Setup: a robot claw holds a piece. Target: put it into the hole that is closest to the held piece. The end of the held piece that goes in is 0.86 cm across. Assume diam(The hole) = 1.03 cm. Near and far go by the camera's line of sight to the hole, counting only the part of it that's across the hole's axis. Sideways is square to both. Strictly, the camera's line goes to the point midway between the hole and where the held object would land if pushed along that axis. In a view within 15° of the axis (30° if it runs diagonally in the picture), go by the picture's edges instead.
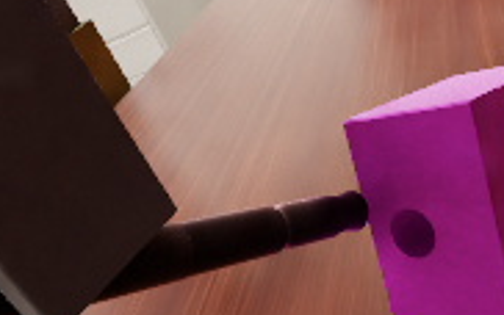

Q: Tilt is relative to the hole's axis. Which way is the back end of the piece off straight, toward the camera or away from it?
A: Toward the camera, by 5°.
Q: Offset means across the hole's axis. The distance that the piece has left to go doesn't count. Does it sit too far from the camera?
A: Yes.
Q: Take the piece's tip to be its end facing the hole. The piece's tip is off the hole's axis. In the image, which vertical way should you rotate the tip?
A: Up
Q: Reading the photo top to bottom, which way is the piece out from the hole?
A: Toward the top
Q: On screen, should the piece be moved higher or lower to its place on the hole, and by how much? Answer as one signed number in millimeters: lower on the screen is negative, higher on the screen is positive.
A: -9.7 mm
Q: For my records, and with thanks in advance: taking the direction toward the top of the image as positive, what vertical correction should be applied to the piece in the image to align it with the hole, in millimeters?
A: -9.7 mm
